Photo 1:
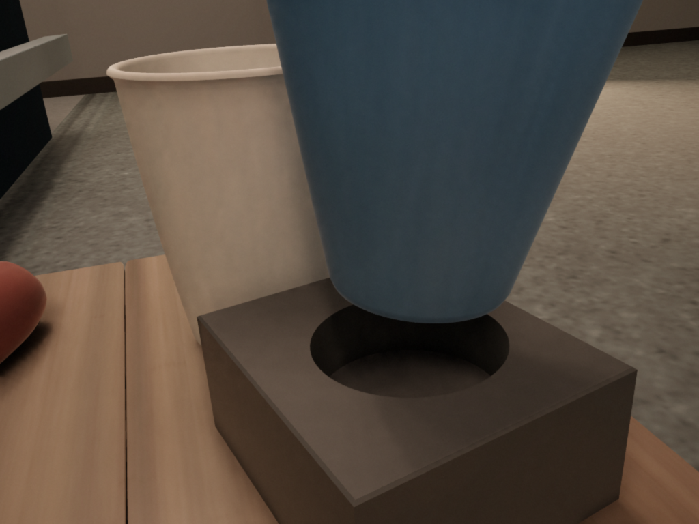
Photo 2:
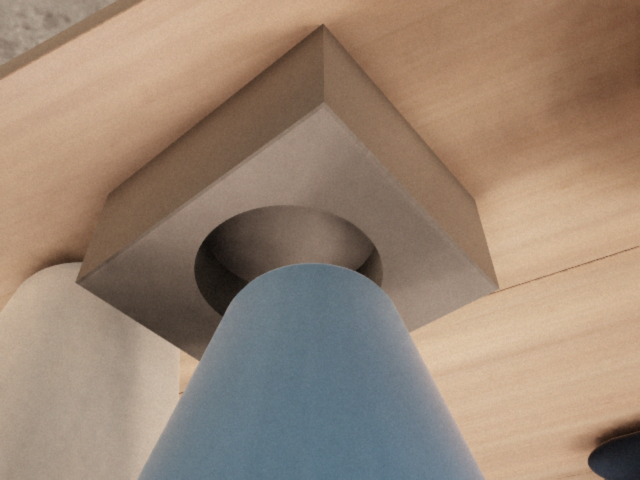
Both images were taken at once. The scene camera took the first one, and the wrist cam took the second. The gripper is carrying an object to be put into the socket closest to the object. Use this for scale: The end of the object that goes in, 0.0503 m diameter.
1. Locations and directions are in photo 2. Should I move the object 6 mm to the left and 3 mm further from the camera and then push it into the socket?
Not yet. Swing the object's tail end 5° further from the camera, pivoting on its leading end. Then make that move, and guide it straight in.
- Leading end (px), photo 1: (418, 282)
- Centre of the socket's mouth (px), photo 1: (408, 339)
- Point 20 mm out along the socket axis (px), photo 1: (406, 268)
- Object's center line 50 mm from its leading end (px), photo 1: (438, 64)
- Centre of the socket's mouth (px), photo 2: (288, 277)
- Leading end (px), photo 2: (312, 324)
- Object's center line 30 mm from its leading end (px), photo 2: (312, 426)
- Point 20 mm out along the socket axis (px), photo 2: (286, 335)
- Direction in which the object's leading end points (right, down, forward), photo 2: [-0.01, -0.61, 0.79]
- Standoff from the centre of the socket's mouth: 19 mm
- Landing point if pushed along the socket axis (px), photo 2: (312, 268)
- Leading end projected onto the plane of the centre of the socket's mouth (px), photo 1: (419, 353)

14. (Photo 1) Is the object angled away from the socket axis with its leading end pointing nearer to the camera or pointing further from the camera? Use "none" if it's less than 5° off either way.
none

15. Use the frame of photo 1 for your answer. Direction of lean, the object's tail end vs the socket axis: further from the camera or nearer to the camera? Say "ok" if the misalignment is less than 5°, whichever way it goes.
ok
